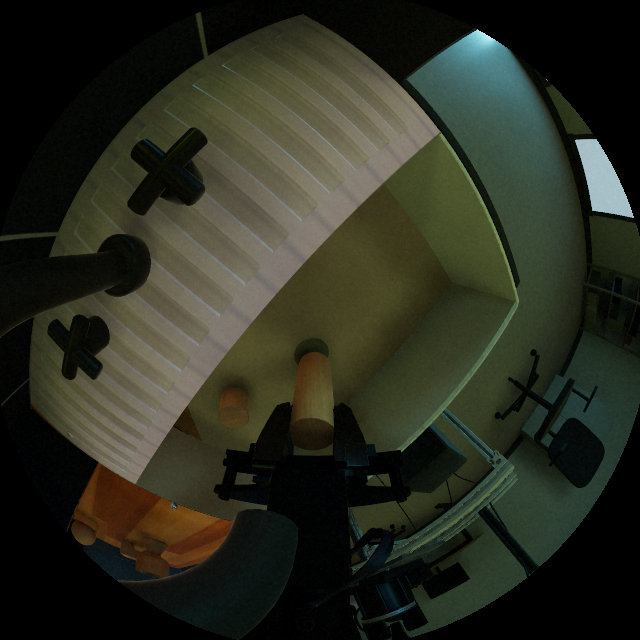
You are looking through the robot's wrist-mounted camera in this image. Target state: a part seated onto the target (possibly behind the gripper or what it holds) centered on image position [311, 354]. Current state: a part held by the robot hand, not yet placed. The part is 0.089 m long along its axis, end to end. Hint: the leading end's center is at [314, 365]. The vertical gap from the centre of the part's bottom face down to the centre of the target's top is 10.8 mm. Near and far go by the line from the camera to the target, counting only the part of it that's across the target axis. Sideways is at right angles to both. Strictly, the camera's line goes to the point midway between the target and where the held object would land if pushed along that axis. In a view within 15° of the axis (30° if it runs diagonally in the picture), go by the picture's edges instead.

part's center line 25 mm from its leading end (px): [314, 380]
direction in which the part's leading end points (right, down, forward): [0.00, -0.29, 0.96]
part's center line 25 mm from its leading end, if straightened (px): [321, 380]
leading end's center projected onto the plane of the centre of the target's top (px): [311, 360]

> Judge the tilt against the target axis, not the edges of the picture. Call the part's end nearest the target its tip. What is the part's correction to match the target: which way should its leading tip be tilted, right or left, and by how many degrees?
Left, 13 degrees

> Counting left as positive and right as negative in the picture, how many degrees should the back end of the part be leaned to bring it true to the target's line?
-13°

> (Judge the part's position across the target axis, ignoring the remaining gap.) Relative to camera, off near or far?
Far

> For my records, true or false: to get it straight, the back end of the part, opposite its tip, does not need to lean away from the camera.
False

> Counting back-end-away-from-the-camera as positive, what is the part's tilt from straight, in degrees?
-7 degrees
